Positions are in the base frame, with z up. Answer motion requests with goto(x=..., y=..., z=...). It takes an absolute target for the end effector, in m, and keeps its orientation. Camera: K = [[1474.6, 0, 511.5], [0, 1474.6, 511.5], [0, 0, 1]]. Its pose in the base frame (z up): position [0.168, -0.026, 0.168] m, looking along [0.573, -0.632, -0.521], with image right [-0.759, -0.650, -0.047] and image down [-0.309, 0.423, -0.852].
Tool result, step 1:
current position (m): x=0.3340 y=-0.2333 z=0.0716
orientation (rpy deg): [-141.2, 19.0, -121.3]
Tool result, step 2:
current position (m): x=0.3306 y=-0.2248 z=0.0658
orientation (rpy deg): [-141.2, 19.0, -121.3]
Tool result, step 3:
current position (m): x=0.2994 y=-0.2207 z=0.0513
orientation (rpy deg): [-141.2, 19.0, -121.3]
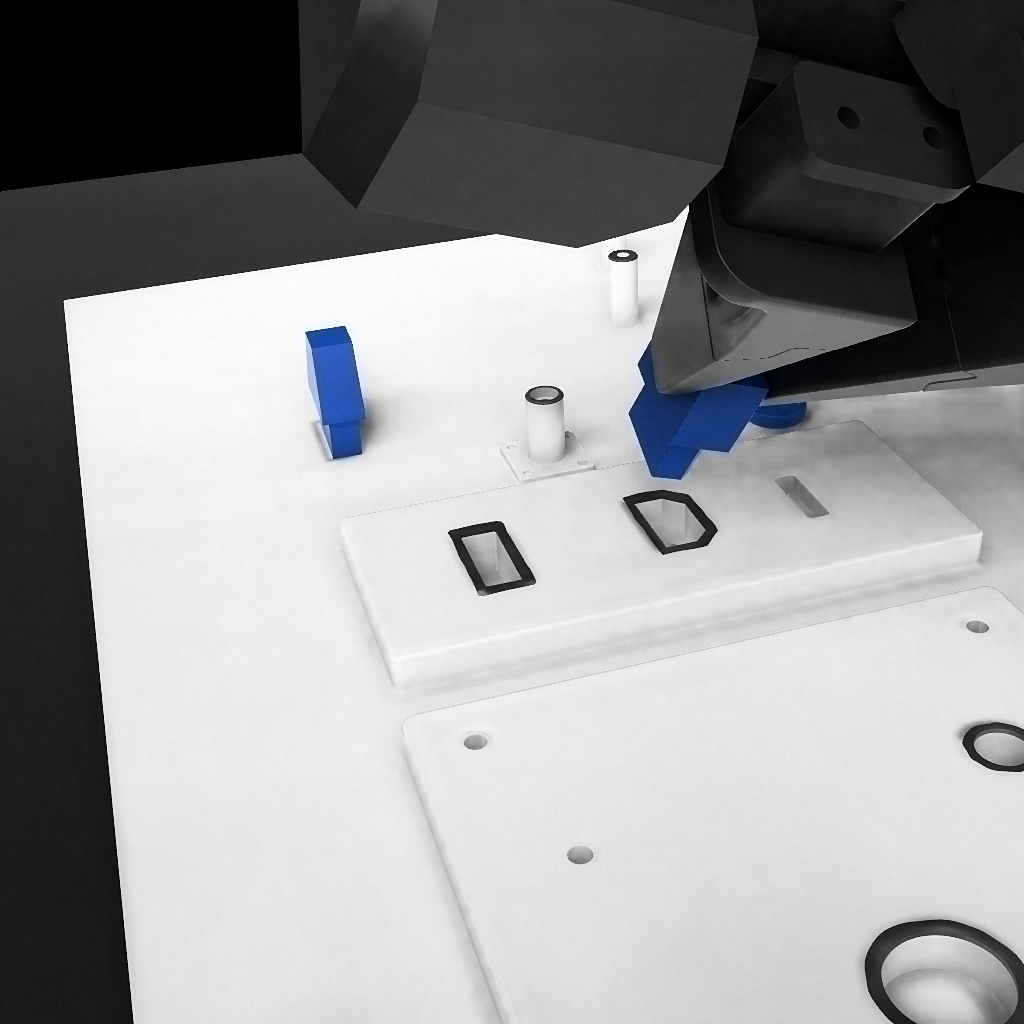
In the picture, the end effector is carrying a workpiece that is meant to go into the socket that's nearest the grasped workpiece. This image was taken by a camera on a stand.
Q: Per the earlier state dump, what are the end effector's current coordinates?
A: x=0.2994 y=-0.2207 z=0.0513
